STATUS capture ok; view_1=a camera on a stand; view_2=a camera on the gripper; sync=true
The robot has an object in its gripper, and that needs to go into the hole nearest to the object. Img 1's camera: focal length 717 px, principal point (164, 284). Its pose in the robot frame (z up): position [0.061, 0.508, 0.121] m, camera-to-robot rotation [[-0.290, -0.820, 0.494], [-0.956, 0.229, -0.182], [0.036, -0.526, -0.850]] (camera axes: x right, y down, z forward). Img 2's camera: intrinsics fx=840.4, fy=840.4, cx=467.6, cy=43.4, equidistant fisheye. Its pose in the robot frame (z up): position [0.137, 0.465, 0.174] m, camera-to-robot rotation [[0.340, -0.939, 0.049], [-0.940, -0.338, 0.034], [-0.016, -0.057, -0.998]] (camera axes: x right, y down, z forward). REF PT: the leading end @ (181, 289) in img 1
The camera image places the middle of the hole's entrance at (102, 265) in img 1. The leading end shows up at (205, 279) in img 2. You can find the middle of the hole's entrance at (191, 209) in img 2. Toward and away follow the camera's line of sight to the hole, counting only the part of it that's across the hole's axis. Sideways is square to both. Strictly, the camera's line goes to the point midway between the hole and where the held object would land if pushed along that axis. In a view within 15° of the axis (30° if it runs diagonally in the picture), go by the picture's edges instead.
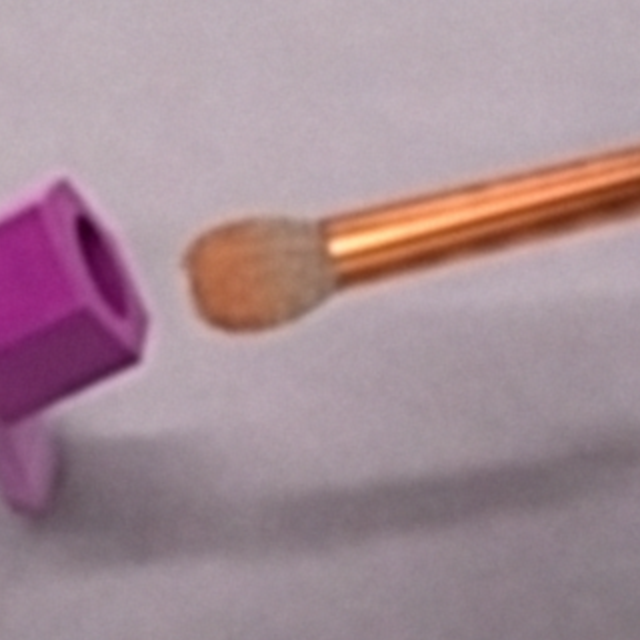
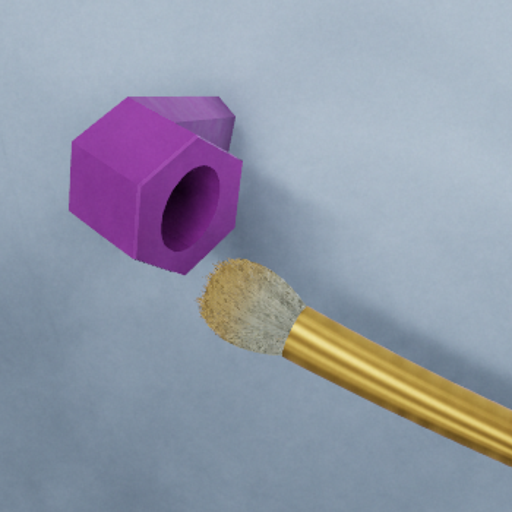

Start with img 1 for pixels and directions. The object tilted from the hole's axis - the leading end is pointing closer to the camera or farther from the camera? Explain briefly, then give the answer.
If it were straight, the object would be seen about 79° from end-on
It's seen about 93° from end-on
Its tail end leans 93 - 79 = 14° farther from the camera, so its leading end points closer to the camera
Answer: Closer

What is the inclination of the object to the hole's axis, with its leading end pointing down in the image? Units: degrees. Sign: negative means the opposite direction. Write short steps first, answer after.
Leading end at (181, 289)
30 mm back along its center line: (459, 223)
If it were straight, that would be at (459, 151)
The difference has a component of 70.9 px down in the image
At about 9.99 px/mm, that's 70.9 / 9.99 = 7.1 mm
Its tail end leans asin(7.1 / 30) = 14° that way, so its leading end points up in the image
Answer: -14

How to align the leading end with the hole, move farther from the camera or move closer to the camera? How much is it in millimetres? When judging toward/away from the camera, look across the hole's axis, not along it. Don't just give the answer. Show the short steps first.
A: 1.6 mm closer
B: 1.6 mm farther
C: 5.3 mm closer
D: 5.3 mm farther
Img 1: leading end at (181, 289), hole at (102, 265)
Img 2: leading end at (205, 279), hole at (191, 209)
Let g be the gap along the axis, d the offset away from img 1's camera, and s the offset downward in img 1
s ≈ 6.1 mm
In img 1 it looks 6.1 mm out along the axis: 0.96 g + 0.28 d - 0.01 s = 6.1
In img 2 it looks 7.9 mm across the axis (down is positive): -0.77 d + 0.63 s = 7.9
Solving: g = 8.0 mm, d = -5.3 mm
Answer: D

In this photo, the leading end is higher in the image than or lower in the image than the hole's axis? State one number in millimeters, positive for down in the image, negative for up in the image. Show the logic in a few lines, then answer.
Leading end at (181, 289), hole at (102, 265)
Gap along the axis ≈ 7.9 mm
Pushed straight in, it lands at (115, 321)
Its miss has a component of 55.9 px down in the image
Scale that way ≈ 9.13 px/mm
Offset = 55.9 / 9.13 = 6.1 mm
Answer: 6.1

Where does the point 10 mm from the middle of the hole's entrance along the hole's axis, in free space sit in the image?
(180, 225)

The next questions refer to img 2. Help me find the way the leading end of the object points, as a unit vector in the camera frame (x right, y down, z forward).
[-0.90, -0.40, 0.17]

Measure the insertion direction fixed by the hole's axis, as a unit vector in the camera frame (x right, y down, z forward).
[-0.84, -0.28, 0.47]

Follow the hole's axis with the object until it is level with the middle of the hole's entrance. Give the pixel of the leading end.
(170, 256)

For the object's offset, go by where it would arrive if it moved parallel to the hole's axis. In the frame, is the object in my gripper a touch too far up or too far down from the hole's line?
down

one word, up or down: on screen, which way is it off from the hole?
down

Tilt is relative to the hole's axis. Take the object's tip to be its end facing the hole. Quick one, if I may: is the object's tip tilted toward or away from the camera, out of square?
Toward

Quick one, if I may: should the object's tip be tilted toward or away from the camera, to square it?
Away
